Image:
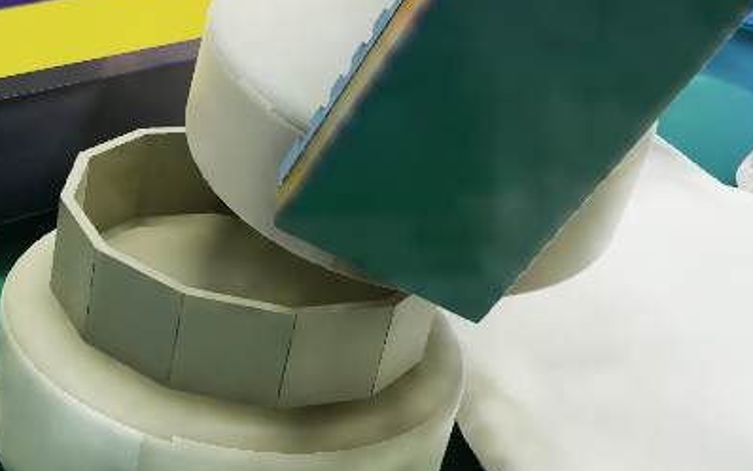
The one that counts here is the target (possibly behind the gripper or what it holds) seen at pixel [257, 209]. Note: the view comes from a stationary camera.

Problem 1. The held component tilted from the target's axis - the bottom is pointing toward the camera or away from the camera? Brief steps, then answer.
Bottom at [399, 161]
10 mm back along its center line: [422, 90]
If it were straight, that would be at [419, 83]
The difference has a component of 4.3 px toward the camera
At about 3.2 px/mm, that's 4.3 / 3.2 = 1.3 mm
Its top leans asin(1.3 / 10) = 7° that way, so its bottom points away from the camera
Answer: Away
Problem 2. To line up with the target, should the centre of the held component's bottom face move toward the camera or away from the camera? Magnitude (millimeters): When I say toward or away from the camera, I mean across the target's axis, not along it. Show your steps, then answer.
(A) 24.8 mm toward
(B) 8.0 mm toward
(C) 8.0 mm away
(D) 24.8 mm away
Bottom at [399, 161], target at [257, 209]
Gap along the axis ≈ 6.1 mm
Pushed straight on, it lands at [388, 206]
Its miss has a component of 29.8 px away from the camera
Scale that way ≈ 3.72 px/mm
Offset = 29.8 / 3.72 = 8.0 mm
Answer: B
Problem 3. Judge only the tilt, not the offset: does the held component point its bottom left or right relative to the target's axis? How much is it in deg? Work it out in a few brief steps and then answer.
Bottom at [399, 161]
10 mm back along its center line: [422, 90]
If it were straight, that would be at [419, 83]
The difference has a component of 4.2 px right
At about 8.74 px/mm, that's 4.2 / 8.74 = 0.5 mm
Its top leans asin(0.5 / 10) = 3° that way, so its bottom points left
Answer: Left, 3°
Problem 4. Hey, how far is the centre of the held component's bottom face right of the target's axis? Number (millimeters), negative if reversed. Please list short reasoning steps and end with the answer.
Bottom at [399, 161], target at [257, 209]
Gap along the axis ≈ 6.1 mm
Pushed straight on, it lands at [388, 206]
Its miss has a component of 127.9 px right
Scale that way ≈ 8.4 px/mm
Offset = 127.9 / 8.4 = 15.2 mm
Answer: 15.2
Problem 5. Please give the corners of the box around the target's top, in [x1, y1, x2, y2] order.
[64, 123, 446, 314]
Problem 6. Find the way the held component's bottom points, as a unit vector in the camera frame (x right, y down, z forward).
[-0.17, 0.74, 0.65]
